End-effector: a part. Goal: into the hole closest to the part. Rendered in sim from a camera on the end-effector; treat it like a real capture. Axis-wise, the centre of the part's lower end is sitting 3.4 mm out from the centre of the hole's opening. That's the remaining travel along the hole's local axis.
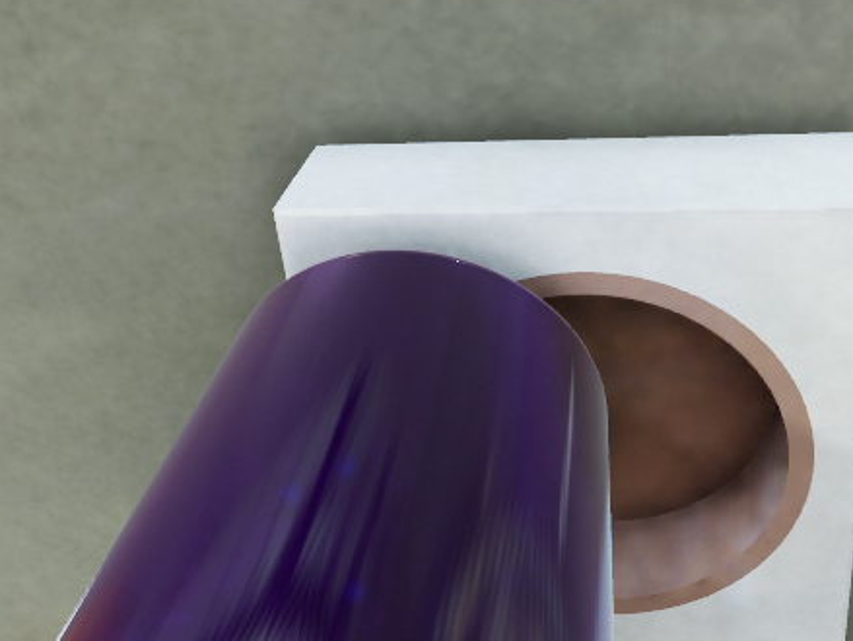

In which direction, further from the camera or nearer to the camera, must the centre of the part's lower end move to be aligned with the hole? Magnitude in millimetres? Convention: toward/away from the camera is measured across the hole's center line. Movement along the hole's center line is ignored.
8.0 mm further
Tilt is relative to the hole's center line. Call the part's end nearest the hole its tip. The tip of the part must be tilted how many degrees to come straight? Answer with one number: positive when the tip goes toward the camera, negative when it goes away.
-4°
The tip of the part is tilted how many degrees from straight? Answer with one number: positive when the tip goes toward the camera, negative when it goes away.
+4°
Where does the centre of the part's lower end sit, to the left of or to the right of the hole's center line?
Left
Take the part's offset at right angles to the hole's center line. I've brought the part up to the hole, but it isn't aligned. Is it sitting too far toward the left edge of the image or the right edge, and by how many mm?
The left edge, 33.1 mm
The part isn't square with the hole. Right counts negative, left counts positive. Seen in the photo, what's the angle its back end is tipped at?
-2°
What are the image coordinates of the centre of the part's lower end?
[418, 398]
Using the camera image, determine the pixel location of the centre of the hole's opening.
[591, 458]
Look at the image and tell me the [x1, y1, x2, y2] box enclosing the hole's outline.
[405, 294, 788, 598]
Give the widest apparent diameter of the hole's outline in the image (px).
385
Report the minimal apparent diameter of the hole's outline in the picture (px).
301
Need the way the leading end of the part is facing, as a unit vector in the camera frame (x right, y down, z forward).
[0.12, -0.56, 0.82]
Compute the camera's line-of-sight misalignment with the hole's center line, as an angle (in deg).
39
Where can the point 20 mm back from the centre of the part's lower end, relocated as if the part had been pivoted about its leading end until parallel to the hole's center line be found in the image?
[395, 470]
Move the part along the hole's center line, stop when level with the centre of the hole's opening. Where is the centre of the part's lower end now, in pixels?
[422, 387]
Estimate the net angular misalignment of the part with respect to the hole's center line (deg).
5
